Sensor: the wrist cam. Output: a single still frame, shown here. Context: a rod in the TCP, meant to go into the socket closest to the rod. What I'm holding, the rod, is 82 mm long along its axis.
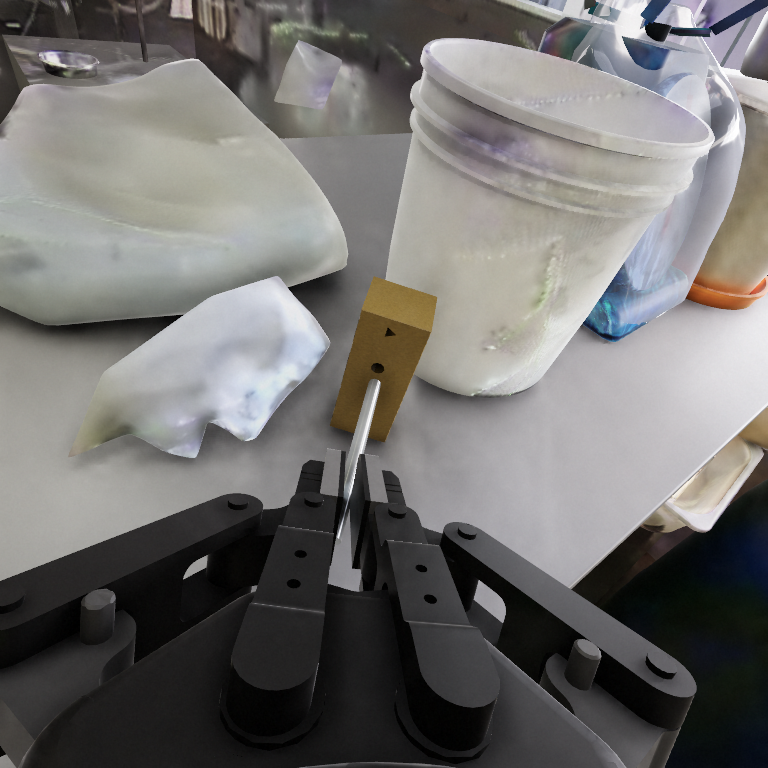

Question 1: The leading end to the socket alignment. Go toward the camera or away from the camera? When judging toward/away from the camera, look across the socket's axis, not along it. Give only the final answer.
Toward
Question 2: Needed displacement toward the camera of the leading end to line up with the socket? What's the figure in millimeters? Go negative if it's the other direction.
4.6
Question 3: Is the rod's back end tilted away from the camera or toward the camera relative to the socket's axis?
Toward
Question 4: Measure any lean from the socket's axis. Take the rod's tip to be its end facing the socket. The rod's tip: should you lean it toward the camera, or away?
toward
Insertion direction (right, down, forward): [0.17, -0.67, 0.72]
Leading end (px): (374, 383)
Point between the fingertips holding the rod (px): (347, 485)
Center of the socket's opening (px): (377, 368)
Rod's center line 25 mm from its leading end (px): (364, 421)
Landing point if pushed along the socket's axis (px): (377, 375)
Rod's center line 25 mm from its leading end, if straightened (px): (364, 422)
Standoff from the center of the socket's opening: 5.7 mm
